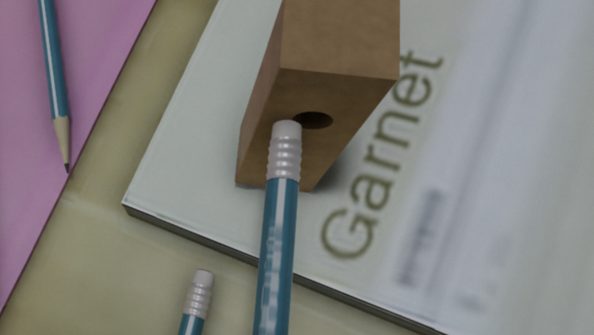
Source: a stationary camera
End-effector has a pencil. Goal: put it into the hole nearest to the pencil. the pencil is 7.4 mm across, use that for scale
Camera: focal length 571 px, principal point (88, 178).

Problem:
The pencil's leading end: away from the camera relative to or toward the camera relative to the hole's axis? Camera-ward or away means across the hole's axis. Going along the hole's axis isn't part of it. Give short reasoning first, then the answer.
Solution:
Leading end at (287, 124), hole at (312, 120)
Gap along the axis ≈ 0.5 mm
Pushed straight in, it lands at (287, 122)
Its miss has a component of 2.5 px away from the camera
Scale that way ≈ 1.95 px/mm
Offset = 2.5 / 1.95 = 1.3 mm
=> away
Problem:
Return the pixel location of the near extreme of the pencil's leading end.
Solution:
(287, 117)
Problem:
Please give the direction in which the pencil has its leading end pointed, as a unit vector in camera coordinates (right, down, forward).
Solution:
[0.19, -0.93, 0.33]
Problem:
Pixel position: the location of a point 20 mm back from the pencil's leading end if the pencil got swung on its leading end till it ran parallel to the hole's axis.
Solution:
(281, 202)
